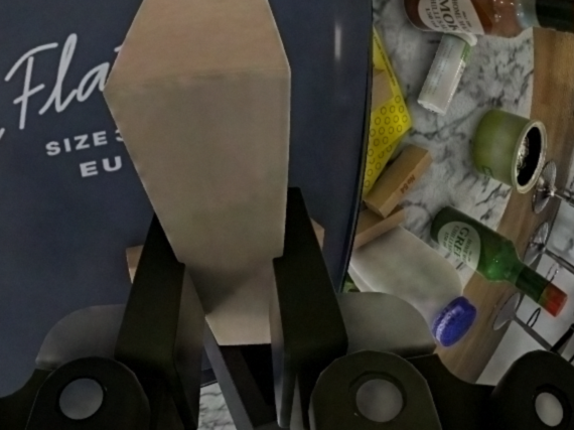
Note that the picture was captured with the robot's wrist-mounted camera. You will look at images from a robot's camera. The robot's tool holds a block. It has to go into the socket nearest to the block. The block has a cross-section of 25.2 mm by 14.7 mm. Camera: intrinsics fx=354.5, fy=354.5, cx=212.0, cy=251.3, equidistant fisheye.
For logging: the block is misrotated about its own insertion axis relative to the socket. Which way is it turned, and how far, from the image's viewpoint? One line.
clockwise 19 degrees

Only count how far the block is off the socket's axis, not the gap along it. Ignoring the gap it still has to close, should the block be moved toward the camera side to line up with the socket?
No

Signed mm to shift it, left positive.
-9.1 mm

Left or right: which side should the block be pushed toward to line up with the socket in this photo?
right

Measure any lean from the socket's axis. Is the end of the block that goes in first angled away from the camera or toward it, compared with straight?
away

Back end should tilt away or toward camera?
away
